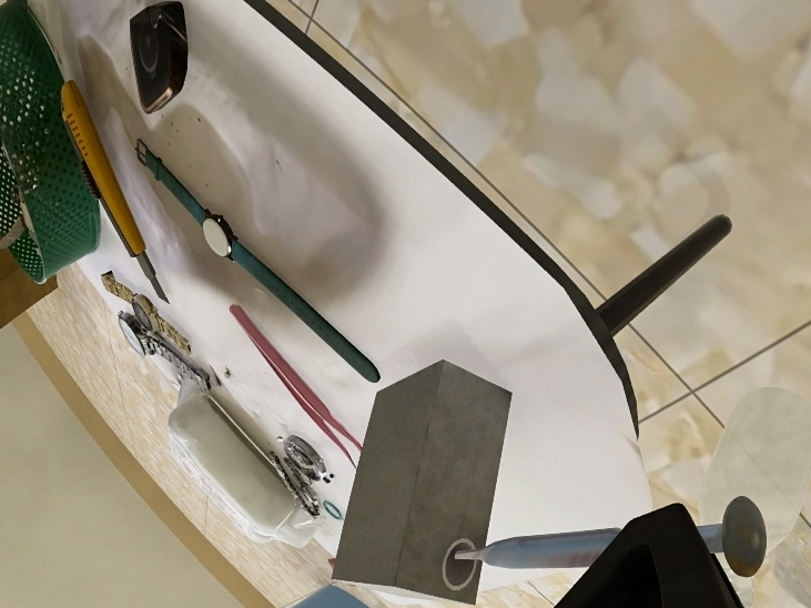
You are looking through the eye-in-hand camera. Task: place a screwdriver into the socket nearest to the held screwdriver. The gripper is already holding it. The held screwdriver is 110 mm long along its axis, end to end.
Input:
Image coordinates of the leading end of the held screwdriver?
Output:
(456, 554)
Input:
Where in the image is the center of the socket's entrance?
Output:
(460, 564)
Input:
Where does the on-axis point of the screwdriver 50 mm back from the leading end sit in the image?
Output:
(555, 552)
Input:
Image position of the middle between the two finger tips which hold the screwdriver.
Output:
(665, 526)
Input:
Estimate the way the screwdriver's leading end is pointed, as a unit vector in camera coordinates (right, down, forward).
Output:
[-0.63, 0.24, 0.74]
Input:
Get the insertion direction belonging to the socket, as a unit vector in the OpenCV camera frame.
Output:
[-0.65, 0.23, 0.73]
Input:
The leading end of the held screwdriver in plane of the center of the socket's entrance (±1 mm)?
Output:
Yes
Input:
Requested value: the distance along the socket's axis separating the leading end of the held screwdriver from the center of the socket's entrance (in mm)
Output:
0.2 mm
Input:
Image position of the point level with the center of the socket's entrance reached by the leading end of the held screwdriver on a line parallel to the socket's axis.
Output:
(455, 554)
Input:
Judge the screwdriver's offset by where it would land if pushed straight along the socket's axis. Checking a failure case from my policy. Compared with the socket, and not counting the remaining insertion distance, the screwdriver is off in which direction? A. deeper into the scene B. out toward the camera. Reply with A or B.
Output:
B
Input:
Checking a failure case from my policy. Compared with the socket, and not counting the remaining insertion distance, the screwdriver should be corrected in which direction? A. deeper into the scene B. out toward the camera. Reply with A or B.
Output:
A
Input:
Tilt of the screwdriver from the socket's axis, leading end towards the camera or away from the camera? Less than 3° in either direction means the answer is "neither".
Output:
neither
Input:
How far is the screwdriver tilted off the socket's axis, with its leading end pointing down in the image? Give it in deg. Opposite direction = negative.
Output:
0.2
